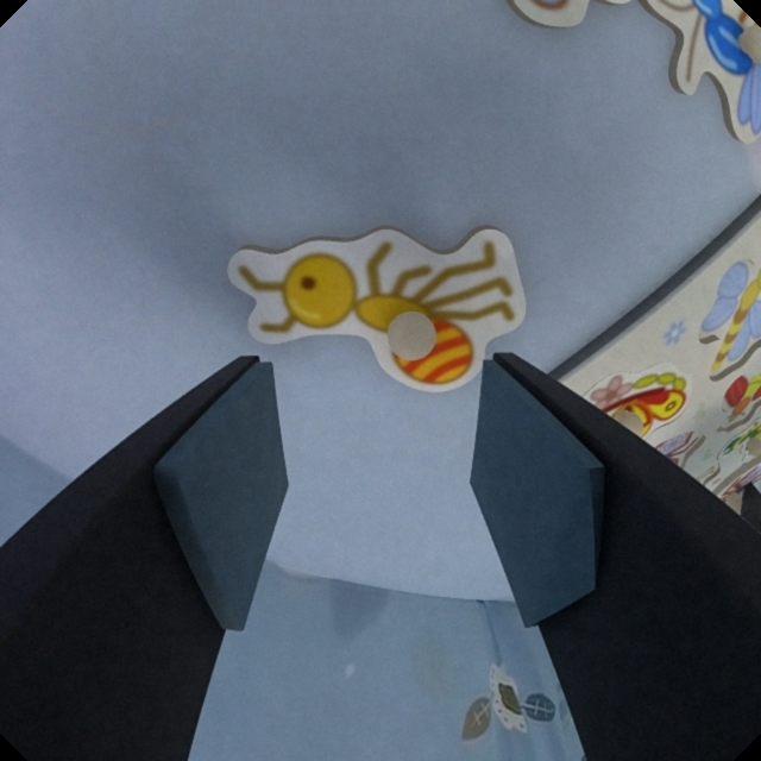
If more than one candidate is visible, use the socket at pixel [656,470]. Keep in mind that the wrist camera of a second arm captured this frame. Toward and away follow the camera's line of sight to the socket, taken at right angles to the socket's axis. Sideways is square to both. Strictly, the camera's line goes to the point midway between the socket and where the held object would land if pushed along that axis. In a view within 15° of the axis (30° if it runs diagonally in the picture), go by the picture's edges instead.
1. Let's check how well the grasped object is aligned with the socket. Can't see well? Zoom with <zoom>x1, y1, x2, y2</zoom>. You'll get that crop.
<zoom>471, 280, 761, 570</zoom>
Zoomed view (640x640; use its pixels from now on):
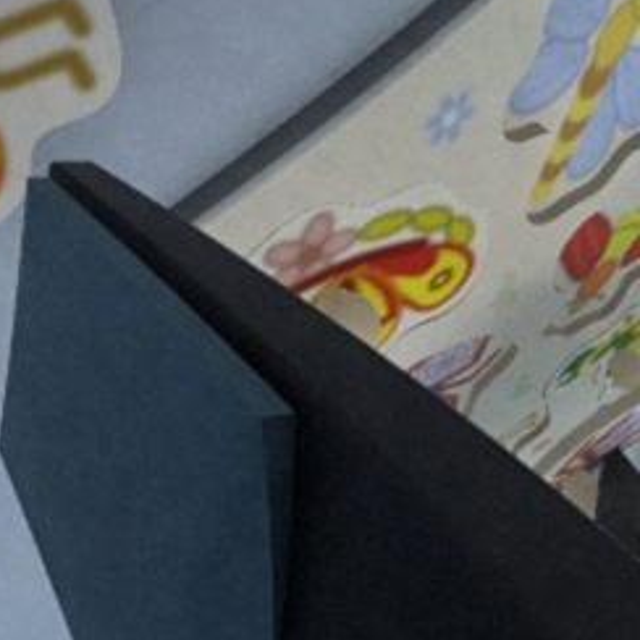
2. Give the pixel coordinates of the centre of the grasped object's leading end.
(565, 468)
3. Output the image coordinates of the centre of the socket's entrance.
(409, 420)
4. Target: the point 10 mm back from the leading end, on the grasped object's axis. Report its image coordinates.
(582, 505)
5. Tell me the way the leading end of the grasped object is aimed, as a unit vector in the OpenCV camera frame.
[-0.02, -0.69, 0.73]
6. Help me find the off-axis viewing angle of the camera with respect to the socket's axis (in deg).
70
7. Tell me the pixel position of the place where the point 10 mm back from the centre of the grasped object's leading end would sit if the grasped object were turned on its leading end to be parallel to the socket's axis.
(582, 505)
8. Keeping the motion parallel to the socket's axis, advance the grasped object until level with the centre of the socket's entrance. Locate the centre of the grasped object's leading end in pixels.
(500, 350)
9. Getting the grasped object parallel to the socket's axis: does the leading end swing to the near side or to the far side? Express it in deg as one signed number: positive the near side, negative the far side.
0
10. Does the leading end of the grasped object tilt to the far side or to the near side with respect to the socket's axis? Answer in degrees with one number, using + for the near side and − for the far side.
0
